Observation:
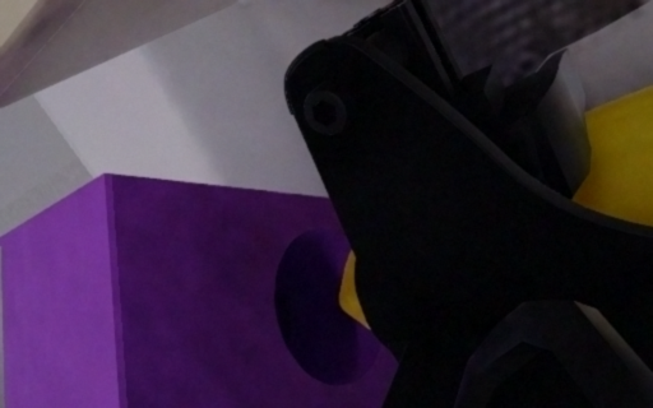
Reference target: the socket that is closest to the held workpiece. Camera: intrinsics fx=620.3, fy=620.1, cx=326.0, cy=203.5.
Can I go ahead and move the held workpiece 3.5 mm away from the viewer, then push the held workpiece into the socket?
Not yet. Swing the held workpiece's back end 9° toward the bottom of the picture and 21° toward the viewer, pivoting on its leading end. Then make that move, and slide it straight in.
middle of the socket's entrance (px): (333, 304)
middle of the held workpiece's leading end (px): (341, 304)
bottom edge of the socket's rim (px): (350, 383)
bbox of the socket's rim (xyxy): [275, 228, 384, 385]
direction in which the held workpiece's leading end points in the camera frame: [-0.86, 0.40, 0.32]
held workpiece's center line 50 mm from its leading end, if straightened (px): (569, 255)
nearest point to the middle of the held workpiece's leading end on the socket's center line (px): (351, 300)
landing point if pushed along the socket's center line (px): (323, 308)
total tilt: 22°
